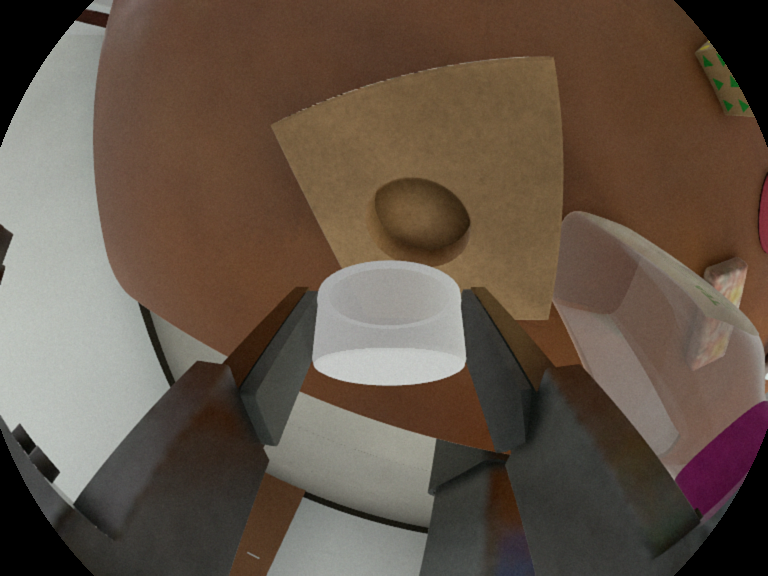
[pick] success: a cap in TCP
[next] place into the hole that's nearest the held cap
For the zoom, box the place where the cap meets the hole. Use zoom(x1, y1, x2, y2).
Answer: zoom(280, 130, 590, 440)
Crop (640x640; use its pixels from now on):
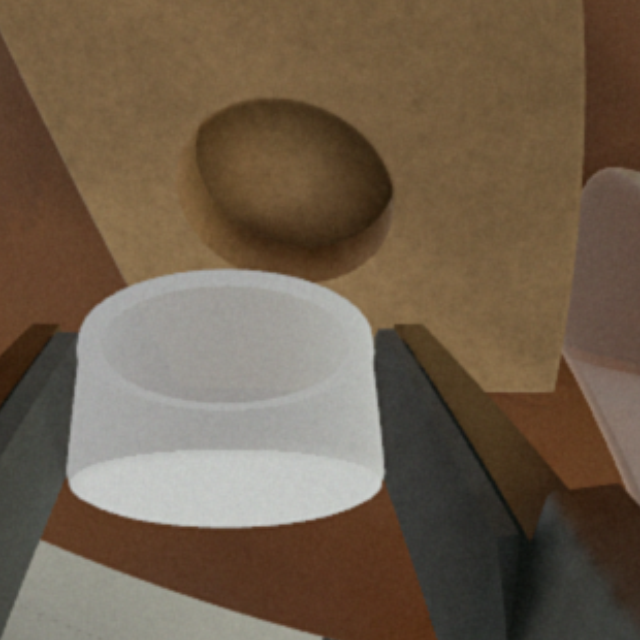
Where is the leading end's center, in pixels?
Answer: [225, 355]
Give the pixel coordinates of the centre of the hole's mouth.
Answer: [281, 200]
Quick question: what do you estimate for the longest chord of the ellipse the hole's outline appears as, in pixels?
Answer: 223
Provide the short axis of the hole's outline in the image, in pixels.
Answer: 179
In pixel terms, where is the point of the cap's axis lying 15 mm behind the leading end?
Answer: [225, 460]
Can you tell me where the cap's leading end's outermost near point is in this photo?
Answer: [264, 271]
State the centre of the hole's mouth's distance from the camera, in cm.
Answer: 10.8 cm
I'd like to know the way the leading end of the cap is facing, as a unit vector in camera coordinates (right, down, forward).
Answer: [0.01, -0.86, 0.50]
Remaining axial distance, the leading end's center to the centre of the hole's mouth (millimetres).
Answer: 38 mm
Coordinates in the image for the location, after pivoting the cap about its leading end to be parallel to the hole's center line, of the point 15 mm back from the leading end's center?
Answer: [192, 446]
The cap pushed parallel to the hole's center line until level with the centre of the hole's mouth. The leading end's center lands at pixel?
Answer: [281, 200]
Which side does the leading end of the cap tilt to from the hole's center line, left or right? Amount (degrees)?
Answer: 18° left
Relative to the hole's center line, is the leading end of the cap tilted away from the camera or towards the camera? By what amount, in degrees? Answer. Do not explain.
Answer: 9° towards
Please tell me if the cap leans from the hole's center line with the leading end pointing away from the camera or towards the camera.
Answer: towards
